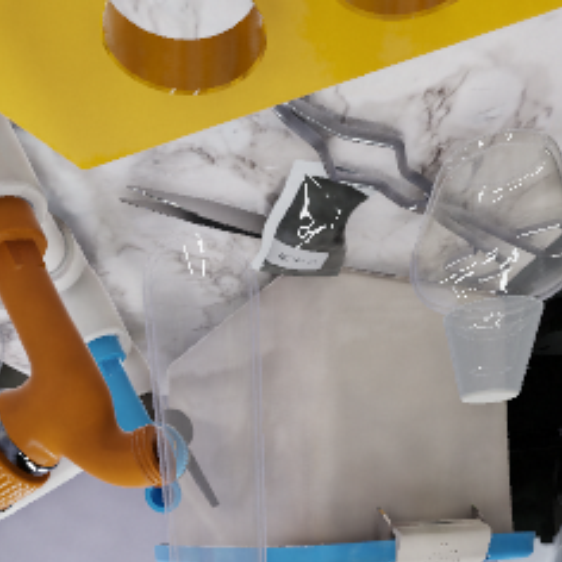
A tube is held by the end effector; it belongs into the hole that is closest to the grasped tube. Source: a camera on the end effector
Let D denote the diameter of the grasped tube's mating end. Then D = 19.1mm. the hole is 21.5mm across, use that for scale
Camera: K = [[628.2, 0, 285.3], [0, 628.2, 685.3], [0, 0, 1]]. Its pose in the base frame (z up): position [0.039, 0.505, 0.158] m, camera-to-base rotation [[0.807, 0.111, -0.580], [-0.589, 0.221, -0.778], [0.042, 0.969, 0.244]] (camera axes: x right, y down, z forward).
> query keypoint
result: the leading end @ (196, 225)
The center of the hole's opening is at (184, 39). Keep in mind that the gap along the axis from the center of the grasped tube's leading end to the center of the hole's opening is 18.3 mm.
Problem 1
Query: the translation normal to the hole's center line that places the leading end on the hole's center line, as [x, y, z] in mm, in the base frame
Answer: [7.0, 7.6, 0.0]

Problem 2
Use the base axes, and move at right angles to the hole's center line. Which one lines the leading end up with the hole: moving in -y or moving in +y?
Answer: +y

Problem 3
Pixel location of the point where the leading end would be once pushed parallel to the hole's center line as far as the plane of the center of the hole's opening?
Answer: (187, 90)

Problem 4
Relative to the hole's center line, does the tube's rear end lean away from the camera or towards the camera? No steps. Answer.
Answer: Away

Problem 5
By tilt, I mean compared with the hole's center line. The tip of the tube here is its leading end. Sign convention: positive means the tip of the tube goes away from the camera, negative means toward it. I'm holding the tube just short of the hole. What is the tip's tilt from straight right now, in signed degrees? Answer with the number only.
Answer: -14.7

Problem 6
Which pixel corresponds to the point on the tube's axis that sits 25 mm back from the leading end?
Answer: (207, 395)

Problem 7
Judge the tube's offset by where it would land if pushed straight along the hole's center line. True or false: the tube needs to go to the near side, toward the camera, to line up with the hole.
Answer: True

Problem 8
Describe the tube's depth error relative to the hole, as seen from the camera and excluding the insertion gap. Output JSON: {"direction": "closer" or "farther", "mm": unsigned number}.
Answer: {"direction": "farther", "mm": 10.4}

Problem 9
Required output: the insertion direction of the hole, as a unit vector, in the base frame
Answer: [0.00, 0.00, -1.00]
